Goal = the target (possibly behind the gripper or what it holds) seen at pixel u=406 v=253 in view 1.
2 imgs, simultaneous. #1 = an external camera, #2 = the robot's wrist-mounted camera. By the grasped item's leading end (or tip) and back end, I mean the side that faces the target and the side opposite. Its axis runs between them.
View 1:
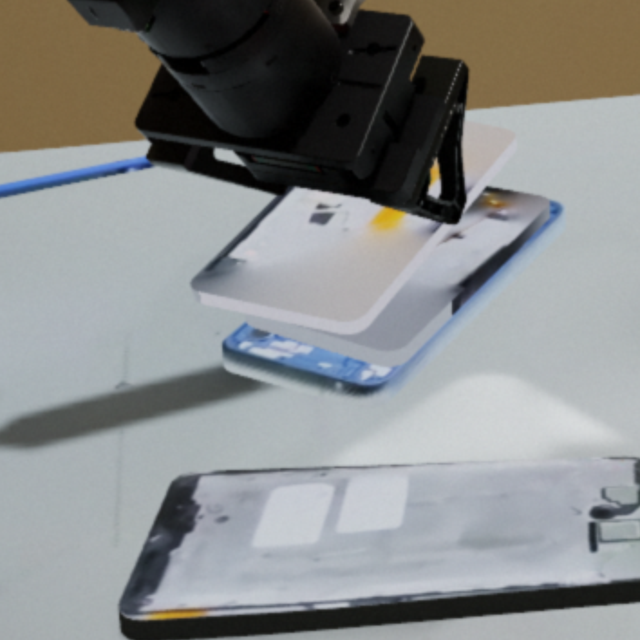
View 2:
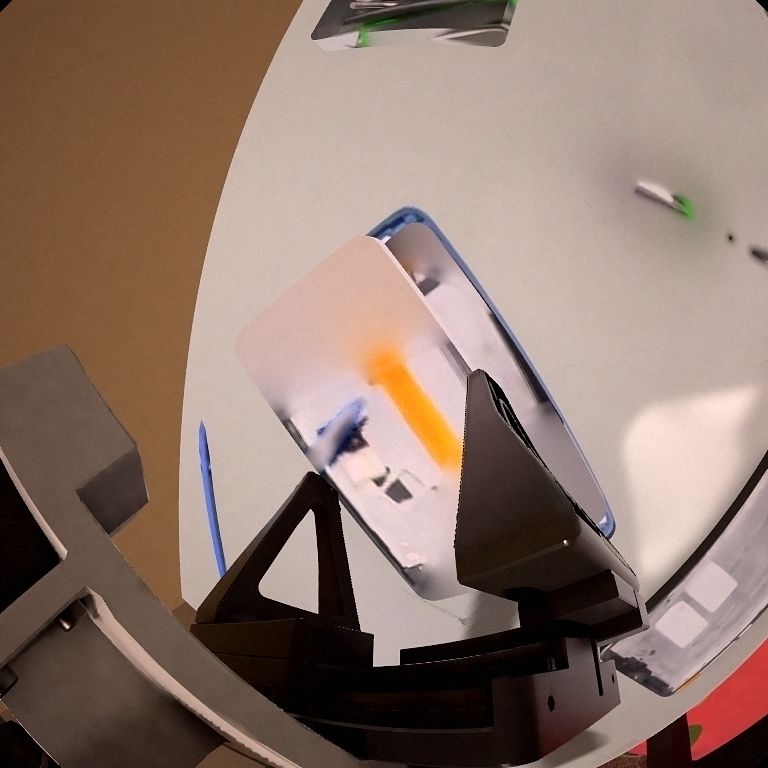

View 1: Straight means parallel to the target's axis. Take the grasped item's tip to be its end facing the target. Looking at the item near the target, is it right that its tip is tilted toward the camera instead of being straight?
No
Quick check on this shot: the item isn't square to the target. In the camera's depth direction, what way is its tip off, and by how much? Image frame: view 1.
Away from the camera, 6°
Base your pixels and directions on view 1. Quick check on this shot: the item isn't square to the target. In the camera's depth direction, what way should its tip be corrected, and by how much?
Toward the camera, 6°
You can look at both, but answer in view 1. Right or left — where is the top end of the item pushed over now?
It is pushed over to the left.
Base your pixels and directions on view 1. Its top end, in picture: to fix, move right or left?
right
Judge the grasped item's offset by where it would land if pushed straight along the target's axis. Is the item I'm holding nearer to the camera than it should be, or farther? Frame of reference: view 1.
It's farther than it should be.
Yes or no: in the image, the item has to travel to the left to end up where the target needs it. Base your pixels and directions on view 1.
No
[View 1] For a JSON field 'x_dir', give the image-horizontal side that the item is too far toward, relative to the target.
left
